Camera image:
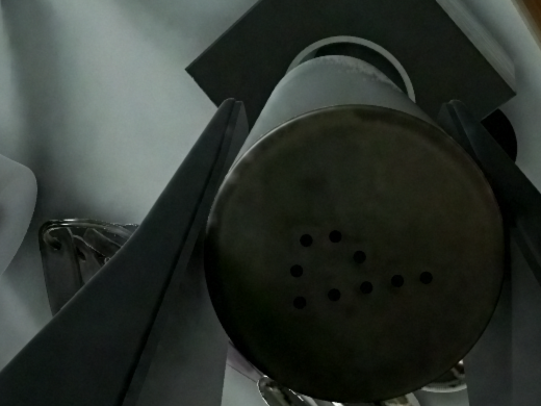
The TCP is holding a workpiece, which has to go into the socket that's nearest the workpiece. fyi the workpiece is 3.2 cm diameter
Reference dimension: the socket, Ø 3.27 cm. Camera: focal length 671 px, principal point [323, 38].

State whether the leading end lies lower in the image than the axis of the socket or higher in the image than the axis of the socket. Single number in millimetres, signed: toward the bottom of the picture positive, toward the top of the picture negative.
-2.2

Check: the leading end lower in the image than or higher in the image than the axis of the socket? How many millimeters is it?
2.2 mm higher

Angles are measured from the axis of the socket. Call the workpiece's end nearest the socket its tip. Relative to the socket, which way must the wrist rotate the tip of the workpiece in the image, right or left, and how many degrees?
Right, 14.8 degrees

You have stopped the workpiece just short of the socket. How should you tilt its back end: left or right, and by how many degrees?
Left, 14.8°

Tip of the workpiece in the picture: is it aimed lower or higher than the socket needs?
lower

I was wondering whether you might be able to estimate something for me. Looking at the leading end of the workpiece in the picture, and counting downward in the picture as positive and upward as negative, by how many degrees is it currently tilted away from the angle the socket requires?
+8.9°
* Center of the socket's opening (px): [346, 103]
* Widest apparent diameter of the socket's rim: 126 px
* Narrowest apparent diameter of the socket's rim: 117 px
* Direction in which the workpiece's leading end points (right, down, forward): [-0.01, -0.04, 1.00]
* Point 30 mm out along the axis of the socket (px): [316, 142]
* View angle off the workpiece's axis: 10.0 degrees
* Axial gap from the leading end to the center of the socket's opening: 25.2 mm
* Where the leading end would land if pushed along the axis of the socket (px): [358, 96]
